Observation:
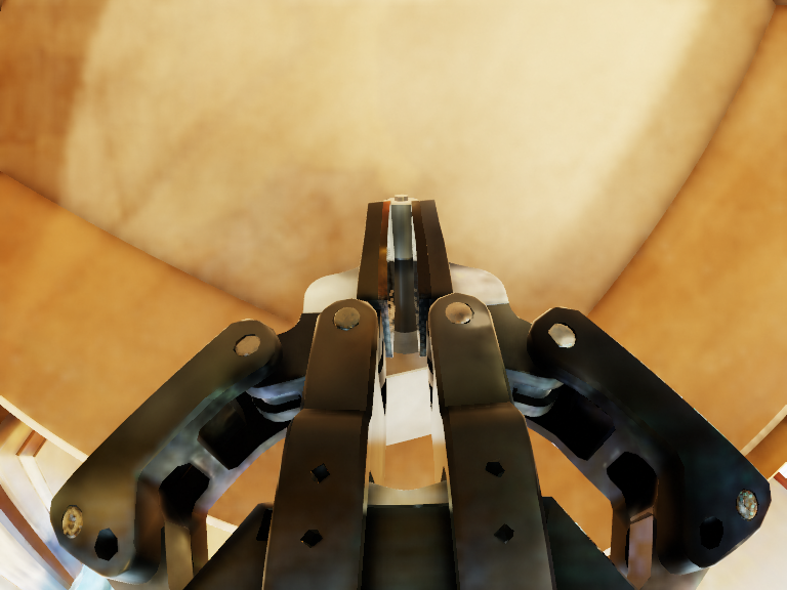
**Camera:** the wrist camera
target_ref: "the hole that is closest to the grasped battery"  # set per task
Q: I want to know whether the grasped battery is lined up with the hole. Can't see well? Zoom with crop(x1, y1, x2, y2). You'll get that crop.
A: crop(320, 230, 520, 430)
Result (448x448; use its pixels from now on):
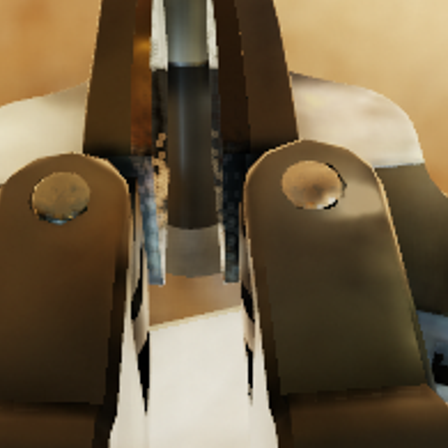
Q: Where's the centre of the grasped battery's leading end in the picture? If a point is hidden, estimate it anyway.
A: [192, 214]
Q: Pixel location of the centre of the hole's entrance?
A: [196, 245]
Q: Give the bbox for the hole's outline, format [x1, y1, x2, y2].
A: [145, 216, 248, 277]
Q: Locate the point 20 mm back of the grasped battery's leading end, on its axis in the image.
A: [189, 93]
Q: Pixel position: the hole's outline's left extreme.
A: [144, 247]
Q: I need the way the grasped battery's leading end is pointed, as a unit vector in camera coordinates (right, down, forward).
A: [0.04, 0.87, 0.48]
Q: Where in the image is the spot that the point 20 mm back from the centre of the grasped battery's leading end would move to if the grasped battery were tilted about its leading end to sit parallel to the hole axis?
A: [187, 93]
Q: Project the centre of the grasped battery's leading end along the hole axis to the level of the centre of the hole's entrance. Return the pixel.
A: [193, 235]
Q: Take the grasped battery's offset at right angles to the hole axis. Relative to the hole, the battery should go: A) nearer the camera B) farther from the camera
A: A
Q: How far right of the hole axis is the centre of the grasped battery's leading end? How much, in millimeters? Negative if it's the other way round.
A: -0.4
